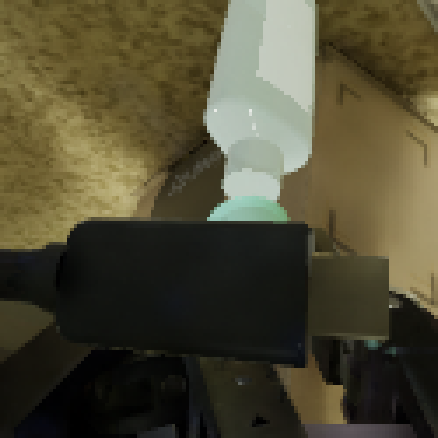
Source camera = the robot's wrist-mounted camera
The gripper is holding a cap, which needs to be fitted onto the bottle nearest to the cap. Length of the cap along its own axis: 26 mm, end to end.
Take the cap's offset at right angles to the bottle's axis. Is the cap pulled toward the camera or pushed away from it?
pulled
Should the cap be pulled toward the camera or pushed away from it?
pushed
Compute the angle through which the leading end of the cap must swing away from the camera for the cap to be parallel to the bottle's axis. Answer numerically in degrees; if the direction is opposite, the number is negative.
-14
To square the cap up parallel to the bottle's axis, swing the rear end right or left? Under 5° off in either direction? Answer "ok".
left
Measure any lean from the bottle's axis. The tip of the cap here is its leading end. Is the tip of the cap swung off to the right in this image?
No.
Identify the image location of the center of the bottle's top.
[251, 188]
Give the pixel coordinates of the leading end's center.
[246, 227]
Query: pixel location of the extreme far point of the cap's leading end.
[245, 257]
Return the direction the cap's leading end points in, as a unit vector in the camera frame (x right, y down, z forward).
[0.00, -0.57, 0.82]
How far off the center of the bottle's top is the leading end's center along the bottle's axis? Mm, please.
23.2 mm
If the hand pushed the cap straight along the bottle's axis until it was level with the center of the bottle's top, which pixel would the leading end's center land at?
[255, 163]
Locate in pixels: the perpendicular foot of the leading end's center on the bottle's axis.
[243, 251]
